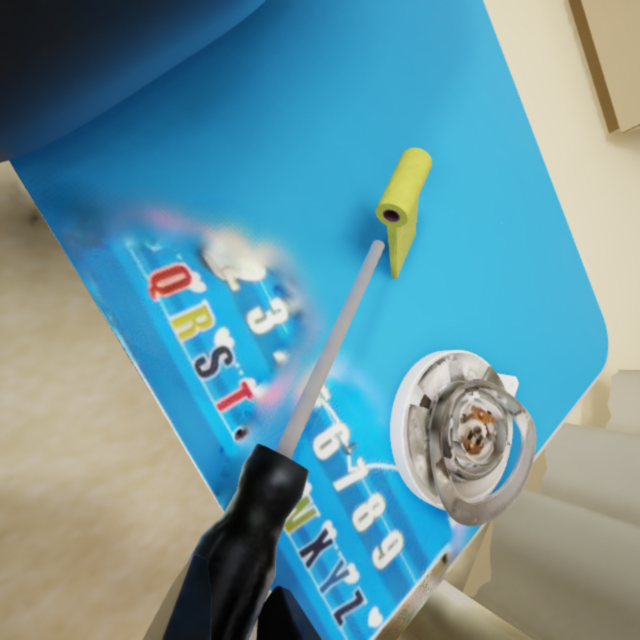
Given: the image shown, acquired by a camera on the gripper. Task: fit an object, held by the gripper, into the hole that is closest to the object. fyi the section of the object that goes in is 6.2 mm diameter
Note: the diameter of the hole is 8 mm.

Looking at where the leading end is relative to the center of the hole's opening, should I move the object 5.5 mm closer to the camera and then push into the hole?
Not yet. That move goes the wrong way. Swing the object's tail end 9° farther from the camera, pivoting on its leading end. Shift the object 5.5 mm farther from the camera. Then slide it straight in.
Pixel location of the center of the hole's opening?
(391, 215)
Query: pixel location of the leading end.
(378, 244)
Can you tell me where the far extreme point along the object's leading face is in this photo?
(377, 248)
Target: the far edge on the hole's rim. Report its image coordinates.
(389, 220)
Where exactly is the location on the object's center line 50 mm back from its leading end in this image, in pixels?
(341, 326)
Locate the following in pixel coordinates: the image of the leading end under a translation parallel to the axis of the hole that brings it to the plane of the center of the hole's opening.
(394, 209)
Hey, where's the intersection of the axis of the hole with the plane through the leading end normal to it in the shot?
(375, 249)
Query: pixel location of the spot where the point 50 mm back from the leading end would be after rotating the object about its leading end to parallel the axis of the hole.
(338, 333)
